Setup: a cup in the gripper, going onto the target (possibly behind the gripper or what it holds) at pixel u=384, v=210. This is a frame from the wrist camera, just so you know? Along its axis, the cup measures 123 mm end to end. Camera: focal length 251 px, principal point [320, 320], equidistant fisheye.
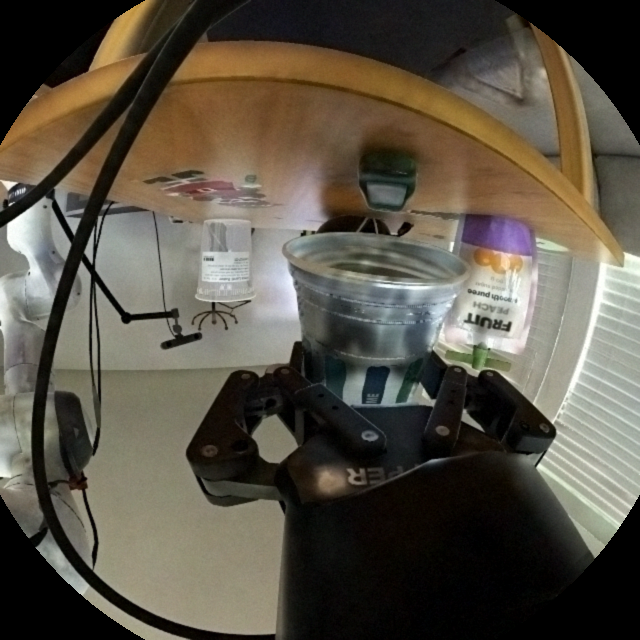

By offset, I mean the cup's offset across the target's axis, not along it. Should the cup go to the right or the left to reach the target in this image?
The right

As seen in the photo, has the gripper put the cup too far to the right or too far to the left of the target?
It has put it too far to the left.

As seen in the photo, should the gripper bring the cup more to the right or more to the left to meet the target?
It should bring it more to the right.

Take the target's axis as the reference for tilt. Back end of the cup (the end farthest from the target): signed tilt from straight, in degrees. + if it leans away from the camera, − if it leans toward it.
13°

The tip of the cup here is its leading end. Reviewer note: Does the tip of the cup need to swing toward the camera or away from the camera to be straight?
The tip needs to swing 13° away from the camera.

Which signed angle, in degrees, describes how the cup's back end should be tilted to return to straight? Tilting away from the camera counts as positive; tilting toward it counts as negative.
-13°
